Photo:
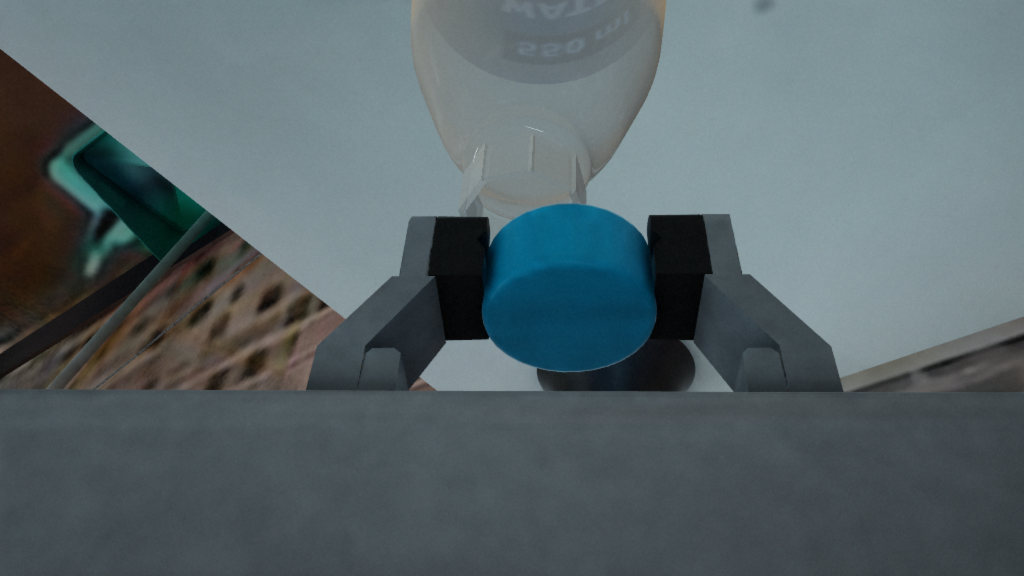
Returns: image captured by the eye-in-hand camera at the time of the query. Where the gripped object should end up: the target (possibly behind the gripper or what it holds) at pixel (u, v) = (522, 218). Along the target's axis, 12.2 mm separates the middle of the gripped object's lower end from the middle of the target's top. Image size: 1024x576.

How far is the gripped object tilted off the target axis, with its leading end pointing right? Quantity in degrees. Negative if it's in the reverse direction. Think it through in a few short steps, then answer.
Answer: Leading end at [568, 261]
10 mm back along its center line: [568, 301]
If it were straight, that would be at [567, 300]
The difference has a component of 1.0 px right
At about 5.56 px/mm, that's 1.0 / 5.56 = 0.2 mm
Its rear end leans asin(0.2 / 10) = 1° that way, so its leading end points left
Answer: -1
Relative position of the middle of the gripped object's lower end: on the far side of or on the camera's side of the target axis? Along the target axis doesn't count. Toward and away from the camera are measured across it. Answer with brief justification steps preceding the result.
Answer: Leading end at [568, 261], target at [522, 218]
Gap along the axis ≈ 12.2 mm
Pushed straight on, it lands at [569, 217]
Its miss has a component of 3.2 px towards the camera
Scale that way ≈ 3.75 px/mm
Offset = 3.2 / 3.75 = 0.9 mm
Answer: Camera's side
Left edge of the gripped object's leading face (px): [486, 258]
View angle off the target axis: 42°
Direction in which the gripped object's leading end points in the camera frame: [0.04, -0.74, 0.67]
